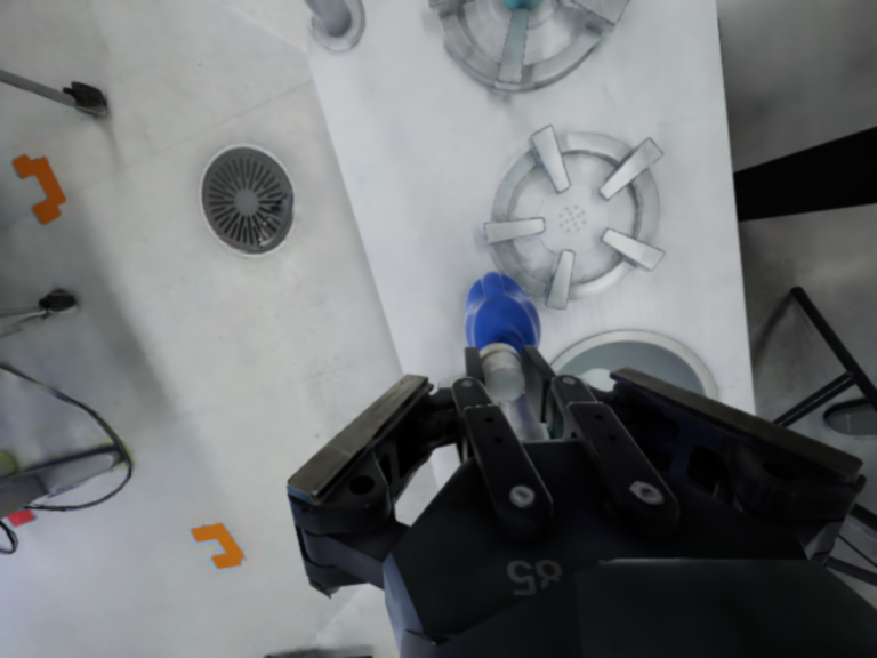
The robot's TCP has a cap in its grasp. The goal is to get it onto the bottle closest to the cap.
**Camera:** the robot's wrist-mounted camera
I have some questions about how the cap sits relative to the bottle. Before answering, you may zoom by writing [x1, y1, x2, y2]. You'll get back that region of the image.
[440, 300, 560, 420]
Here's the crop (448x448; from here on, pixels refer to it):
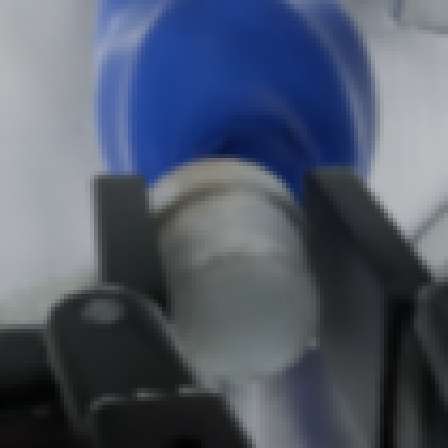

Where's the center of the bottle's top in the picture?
(254, 183)

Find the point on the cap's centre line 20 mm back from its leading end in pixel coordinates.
(238, 303)

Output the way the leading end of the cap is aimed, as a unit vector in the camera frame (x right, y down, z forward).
[0.02, -0.32, 0.95]

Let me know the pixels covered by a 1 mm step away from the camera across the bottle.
6.1

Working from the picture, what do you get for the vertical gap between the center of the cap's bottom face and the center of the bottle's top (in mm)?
19.3 mm

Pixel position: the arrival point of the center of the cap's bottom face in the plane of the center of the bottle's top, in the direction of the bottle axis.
(208, 197)

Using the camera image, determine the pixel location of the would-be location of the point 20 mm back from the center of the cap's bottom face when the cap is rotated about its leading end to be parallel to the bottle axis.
(223, 288)

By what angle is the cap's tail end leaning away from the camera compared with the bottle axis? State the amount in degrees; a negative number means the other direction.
7

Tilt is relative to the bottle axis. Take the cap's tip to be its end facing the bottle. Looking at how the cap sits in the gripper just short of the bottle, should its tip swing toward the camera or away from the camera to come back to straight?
Its tip should swing 7° away from the camera.

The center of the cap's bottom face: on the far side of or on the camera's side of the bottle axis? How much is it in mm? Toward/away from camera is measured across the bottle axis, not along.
far side, 0.7 mm

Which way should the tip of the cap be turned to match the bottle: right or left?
Right

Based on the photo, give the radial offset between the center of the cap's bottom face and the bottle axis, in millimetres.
7.4 mm
